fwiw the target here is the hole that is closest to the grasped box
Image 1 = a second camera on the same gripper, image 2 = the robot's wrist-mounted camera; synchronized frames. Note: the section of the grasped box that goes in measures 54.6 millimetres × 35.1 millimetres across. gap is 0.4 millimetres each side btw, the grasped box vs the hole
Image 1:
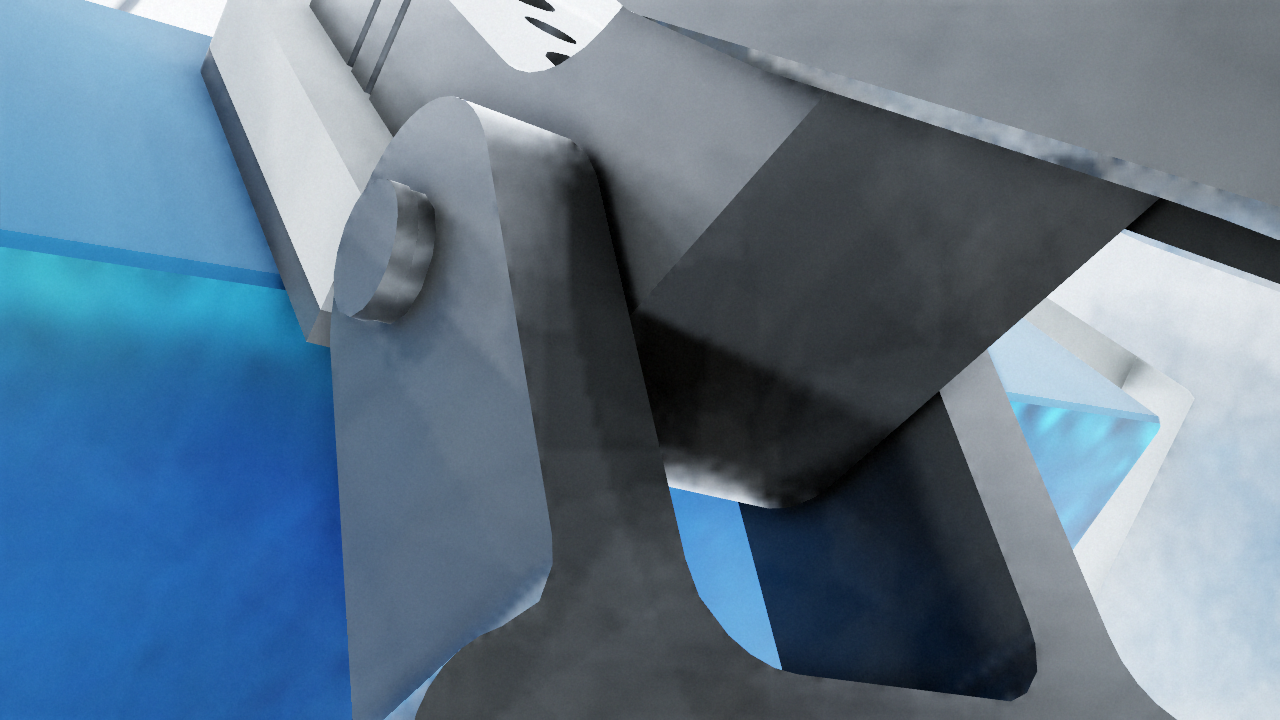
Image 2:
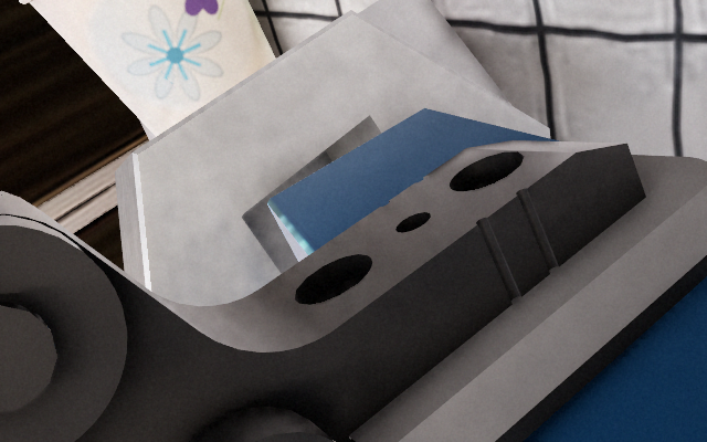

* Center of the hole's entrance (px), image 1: (976, 531)
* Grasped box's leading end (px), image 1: (900, 529)
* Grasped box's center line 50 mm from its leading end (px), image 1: (572, 529)
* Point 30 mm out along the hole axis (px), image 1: (759, 529)
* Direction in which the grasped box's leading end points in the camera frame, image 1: [0.69, 0.09, 0.72]
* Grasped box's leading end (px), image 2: (400, 268)
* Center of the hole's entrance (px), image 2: (377, 268)
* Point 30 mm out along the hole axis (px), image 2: (445, 272)
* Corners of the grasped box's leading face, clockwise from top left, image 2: (262, 195), (421, 108), (520, 332), (381, 415)
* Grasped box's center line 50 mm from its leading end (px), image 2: (514, 372)
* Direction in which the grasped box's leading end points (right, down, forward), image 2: [-0.26, -0.23, 0.94]
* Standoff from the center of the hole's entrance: 11 mm
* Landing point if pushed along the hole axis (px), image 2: (378, 267)
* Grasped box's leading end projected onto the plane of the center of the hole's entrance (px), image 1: (974, 530)
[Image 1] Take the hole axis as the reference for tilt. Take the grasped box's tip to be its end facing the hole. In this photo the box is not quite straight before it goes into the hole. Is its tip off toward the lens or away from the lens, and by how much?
Away from the lens, 16.5°
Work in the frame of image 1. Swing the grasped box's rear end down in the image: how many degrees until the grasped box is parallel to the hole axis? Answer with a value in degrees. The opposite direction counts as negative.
-0.3
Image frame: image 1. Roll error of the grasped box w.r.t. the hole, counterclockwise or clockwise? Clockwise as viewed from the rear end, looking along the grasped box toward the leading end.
Clockwise
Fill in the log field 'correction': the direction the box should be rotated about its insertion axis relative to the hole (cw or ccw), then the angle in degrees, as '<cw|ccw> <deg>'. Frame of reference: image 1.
ccw 5.0
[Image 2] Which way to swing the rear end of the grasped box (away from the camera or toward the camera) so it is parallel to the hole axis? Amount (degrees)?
Away, 5.2°
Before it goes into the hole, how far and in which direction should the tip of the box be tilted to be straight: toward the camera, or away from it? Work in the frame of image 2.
5.2° toward the camera
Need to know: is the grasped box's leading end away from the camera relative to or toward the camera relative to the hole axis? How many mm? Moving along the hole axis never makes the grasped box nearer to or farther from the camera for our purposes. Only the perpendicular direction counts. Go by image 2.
0 mm
